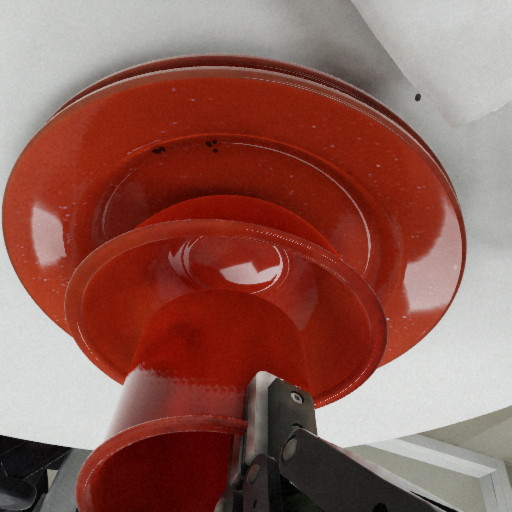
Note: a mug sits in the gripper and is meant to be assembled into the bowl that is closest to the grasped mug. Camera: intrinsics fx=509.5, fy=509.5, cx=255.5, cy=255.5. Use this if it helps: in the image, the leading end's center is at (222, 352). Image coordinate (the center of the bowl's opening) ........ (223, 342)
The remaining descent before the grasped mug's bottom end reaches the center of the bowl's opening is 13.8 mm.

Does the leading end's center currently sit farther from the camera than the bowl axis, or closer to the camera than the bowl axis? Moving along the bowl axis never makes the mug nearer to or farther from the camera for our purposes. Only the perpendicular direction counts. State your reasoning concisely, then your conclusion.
Leading end at (222, 352), bowl at (223, 342)
Gap along the axis ≈ 13.8 mm
Pushed straight in, it lands at (226, 329)
Its miss has a component of 13.2 px closer to the camera
Scale that way ≈ 1.14 px/mm
Offset = 13.2 / 1.14 = 11.6 mm
So: Closer
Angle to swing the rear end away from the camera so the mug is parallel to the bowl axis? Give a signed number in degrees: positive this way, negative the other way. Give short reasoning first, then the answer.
If it were straight, the mug would be seen about 57° from end-on
It's seen about 43° from end-on
Its rear end leans 57 - 43 = 14° closer to the camera, so its leading end points farther from the camera
So: 14
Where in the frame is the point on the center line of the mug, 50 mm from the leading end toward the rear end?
(214, 437)
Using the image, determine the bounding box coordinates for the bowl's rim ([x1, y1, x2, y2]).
[77, 236, 370, 411]
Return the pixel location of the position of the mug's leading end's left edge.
(142, 342)
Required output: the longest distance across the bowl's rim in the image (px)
294 px
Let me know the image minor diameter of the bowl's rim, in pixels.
172 px
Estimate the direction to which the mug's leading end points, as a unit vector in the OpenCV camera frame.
[0.01, -0.53, 0.85]
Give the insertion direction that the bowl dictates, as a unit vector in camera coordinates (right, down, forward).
[0.07, -0.71, 0.70]
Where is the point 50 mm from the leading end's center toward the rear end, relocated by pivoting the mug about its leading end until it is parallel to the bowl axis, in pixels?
(208, 453)
